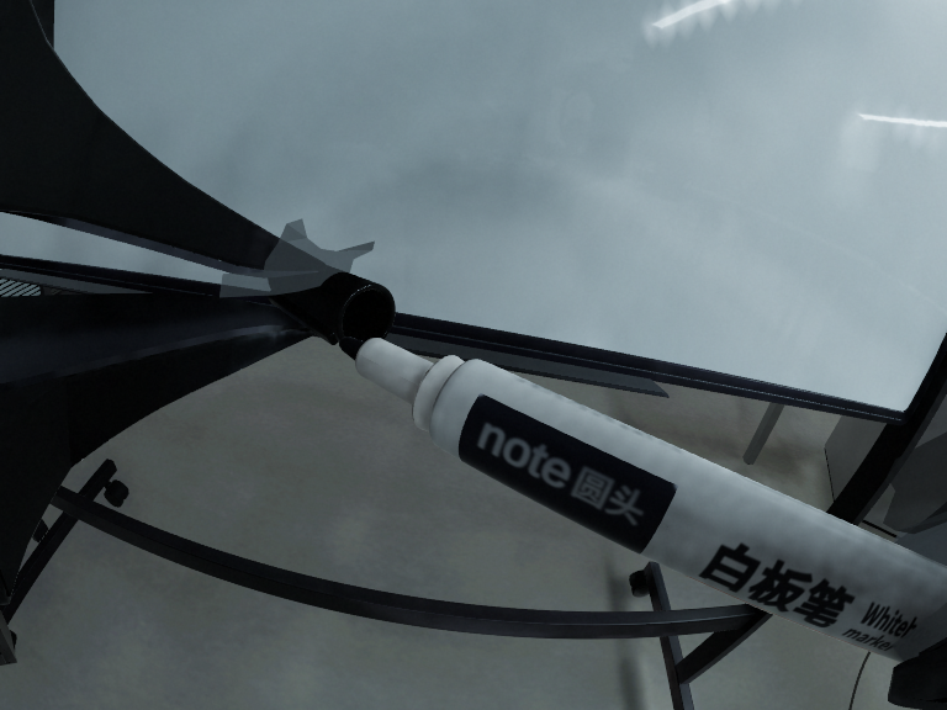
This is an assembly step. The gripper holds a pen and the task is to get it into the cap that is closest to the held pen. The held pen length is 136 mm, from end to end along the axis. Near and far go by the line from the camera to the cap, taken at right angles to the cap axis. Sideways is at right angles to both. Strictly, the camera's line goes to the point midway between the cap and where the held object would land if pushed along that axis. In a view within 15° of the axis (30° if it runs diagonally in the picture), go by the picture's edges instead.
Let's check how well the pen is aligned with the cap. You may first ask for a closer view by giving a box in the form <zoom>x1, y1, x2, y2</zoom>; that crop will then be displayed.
<zoom>160, 200, 460, 500</zoom>
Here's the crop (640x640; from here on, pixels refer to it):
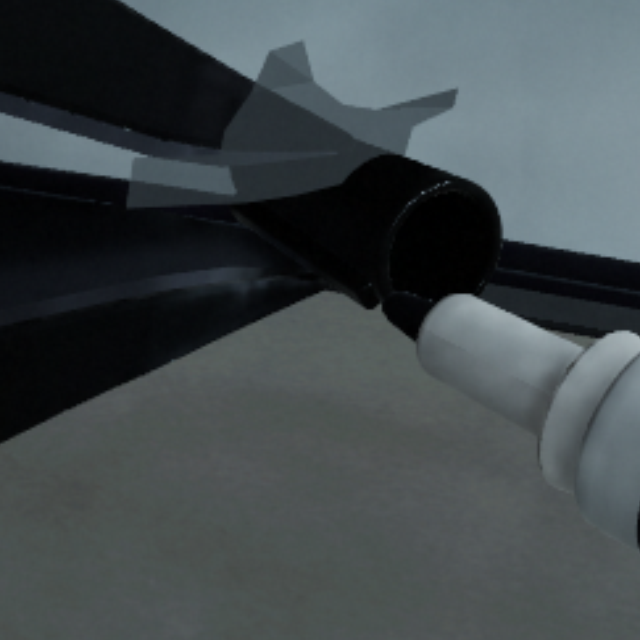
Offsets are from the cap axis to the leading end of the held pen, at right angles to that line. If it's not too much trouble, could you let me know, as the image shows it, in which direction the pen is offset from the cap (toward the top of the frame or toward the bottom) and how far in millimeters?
Toward the bottom of the frame, 6 mm
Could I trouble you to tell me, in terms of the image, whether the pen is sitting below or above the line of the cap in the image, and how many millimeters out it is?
Below, 6 mm
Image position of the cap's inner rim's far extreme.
(482, 278)
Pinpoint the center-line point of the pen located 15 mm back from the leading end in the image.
(515, 369)
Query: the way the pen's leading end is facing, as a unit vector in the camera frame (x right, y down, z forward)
[-0.82, -0.37, 0.43]
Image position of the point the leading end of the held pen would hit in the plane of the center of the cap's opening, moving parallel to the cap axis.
(369, 290)
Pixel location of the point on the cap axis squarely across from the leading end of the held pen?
(462, 263)
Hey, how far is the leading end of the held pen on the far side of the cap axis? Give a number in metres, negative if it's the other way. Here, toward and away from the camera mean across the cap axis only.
-0.005
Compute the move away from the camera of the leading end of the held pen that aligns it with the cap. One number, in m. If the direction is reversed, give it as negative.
0.005
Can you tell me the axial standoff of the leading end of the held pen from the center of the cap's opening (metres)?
0.003
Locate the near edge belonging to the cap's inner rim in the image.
(402, 227)
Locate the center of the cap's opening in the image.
(444, 254)
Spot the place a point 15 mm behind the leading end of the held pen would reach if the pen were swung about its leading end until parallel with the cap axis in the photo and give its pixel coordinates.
(494, 371)
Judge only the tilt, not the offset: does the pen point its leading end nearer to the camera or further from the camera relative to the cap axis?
Nearer
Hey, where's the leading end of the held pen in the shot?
(386, 301)
